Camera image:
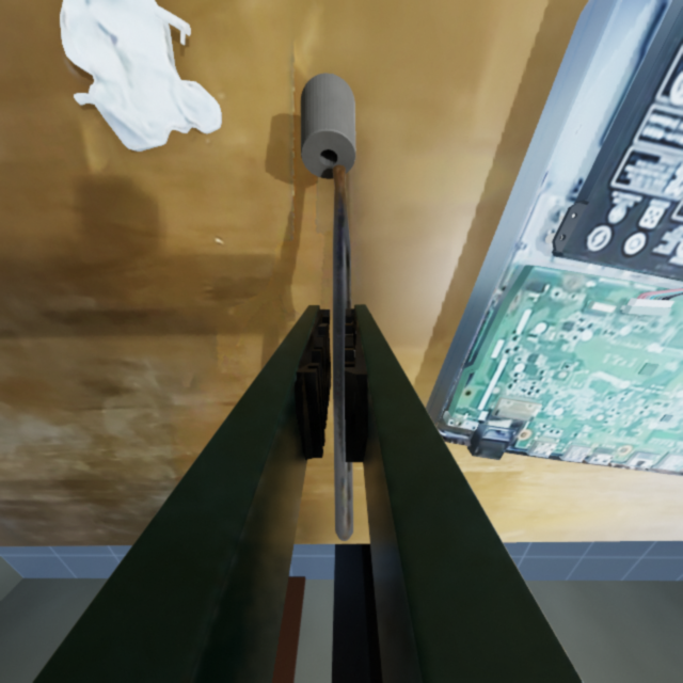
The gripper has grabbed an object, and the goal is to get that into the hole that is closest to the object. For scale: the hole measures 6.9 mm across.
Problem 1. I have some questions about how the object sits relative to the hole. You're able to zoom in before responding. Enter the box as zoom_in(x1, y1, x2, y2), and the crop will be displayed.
zoom_in(290, 130, 400, 240)
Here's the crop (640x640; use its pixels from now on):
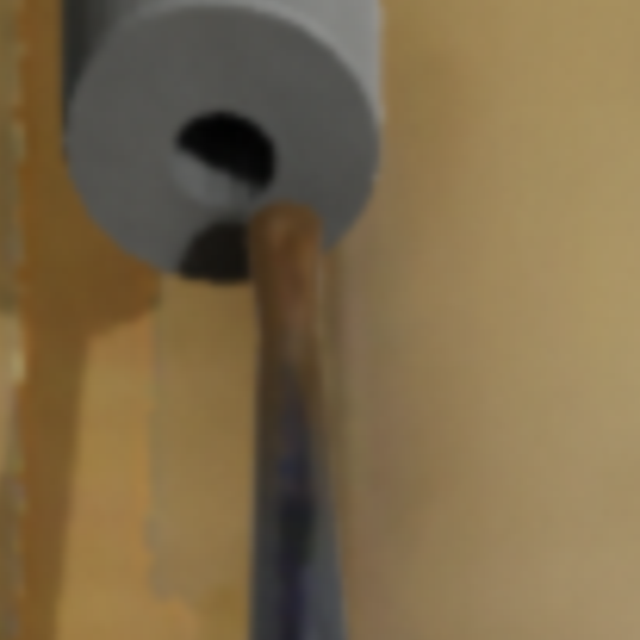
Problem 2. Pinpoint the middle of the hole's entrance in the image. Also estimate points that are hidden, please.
(223, 161)
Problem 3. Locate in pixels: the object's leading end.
(284, 232)
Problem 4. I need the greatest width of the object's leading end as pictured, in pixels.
77 px
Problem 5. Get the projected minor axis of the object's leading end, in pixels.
61 px
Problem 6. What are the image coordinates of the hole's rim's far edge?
(224, 207)
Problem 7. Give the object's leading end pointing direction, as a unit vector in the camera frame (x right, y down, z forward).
[-0.01, -1.00, 0.01]
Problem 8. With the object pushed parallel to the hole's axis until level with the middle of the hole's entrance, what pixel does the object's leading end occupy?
(283, 191)
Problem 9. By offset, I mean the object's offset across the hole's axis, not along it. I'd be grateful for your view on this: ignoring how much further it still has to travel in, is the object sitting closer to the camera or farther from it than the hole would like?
farther
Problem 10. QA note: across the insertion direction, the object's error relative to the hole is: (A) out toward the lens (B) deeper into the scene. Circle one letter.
B
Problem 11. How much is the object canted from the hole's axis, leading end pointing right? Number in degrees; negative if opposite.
0
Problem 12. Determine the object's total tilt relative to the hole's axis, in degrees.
1 deg
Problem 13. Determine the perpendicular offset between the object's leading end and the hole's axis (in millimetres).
4.6 mm
